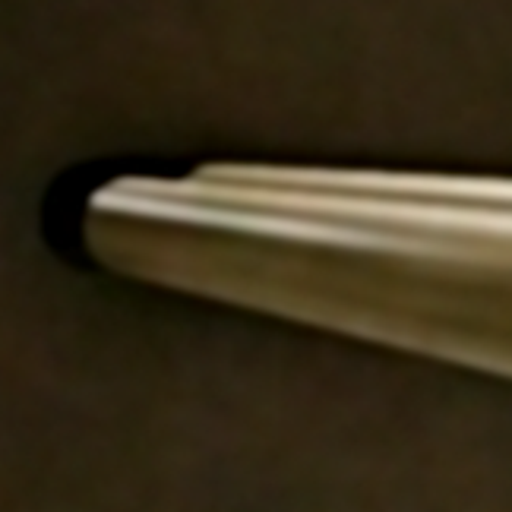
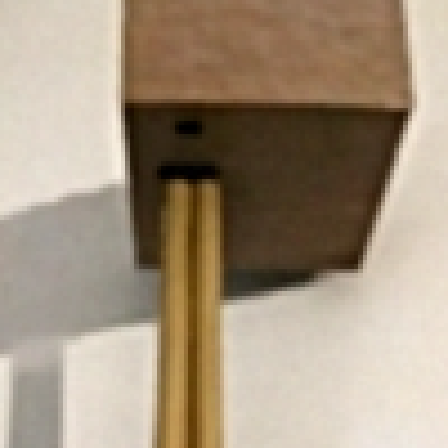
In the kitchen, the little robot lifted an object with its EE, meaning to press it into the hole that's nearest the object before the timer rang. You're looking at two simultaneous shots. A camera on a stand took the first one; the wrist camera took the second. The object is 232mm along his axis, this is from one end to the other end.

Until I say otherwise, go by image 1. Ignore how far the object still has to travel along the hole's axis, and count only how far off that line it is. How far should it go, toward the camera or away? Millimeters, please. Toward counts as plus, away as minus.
+1 mm

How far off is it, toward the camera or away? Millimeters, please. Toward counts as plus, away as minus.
-1 mm

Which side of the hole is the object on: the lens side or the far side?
the far side
